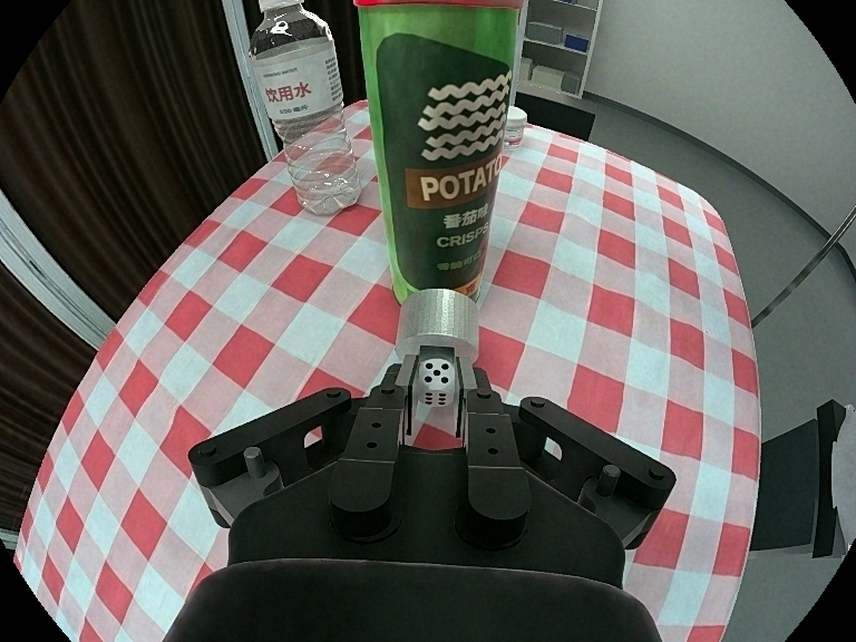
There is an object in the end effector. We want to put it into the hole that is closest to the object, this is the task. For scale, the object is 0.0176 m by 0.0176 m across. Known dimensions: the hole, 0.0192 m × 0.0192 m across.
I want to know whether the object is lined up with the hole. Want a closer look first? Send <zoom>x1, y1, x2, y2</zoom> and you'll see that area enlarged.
<zoom>360, 320, 480, 440</zoom>
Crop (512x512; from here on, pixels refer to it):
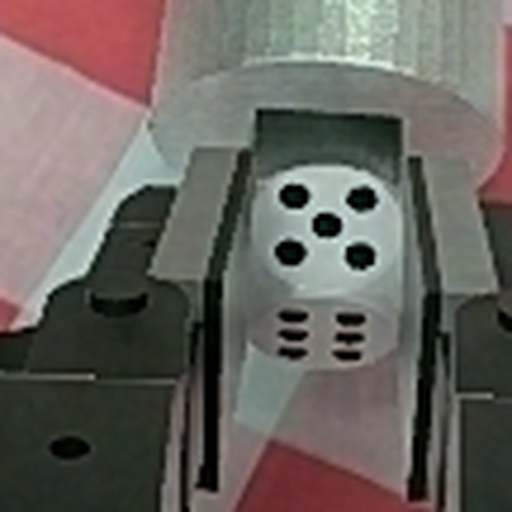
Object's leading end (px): [328, 204]
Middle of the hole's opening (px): [326, 149]
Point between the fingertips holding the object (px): [325, 258]
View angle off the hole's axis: 63 degrees
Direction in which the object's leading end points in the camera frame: [0.06, -0.74, 0.67]
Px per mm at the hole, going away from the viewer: 3.7
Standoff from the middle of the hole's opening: 0.0080 m
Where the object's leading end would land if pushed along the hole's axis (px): [332, 143]

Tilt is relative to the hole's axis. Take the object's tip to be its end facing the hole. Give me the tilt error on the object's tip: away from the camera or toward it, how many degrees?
Away from the camera, 10°

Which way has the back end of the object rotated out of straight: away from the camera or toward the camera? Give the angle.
Toward the camera, 10°

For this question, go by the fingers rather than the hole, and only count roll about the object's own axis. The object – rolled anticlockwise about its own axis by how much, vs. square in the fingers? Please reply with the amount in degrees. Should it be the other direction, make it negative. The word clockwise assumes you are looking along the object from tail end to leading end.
0
